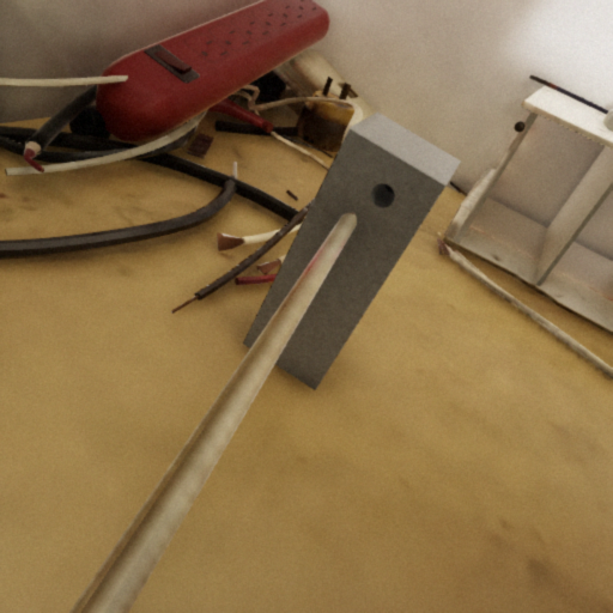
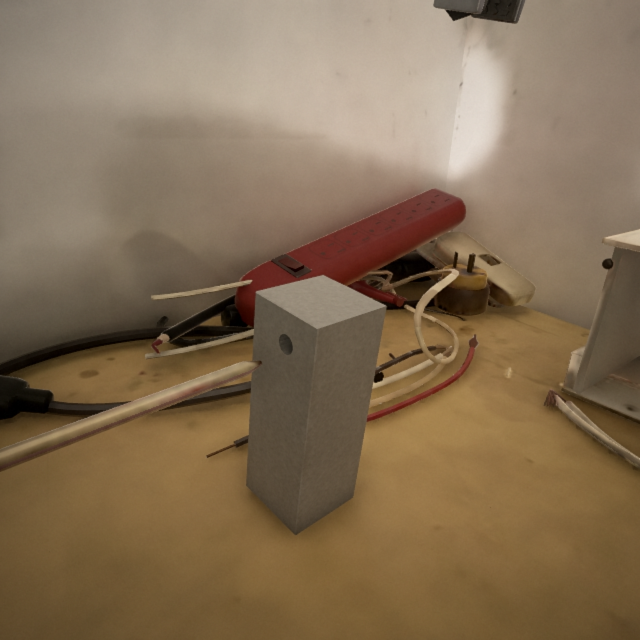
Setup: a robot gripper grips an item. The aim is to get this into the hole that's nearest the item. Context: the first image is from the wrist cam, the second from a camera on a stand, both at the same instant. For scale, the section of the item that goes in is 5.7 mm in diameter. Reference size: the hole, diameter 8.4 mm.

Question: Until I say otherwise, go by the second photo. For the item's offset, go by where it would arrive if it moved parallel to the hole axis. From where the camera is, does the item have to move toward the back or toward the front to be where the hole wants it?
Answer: front

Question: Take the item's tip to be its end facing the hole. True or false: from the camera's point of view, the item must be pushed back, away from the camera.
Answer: False

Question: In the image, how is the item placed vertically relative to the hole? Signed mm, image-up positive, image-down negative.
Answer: -4 mm

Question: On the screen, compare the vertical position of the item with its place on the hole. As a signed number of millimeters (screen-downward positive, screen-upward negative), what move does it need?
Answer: -4 mm

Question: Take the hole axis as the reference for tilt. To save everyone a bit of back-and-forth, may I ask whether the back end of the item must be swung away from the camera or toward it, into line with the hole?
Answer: Away

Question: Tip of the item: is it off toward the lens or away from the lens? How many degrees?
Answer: Away from the lens, 6°
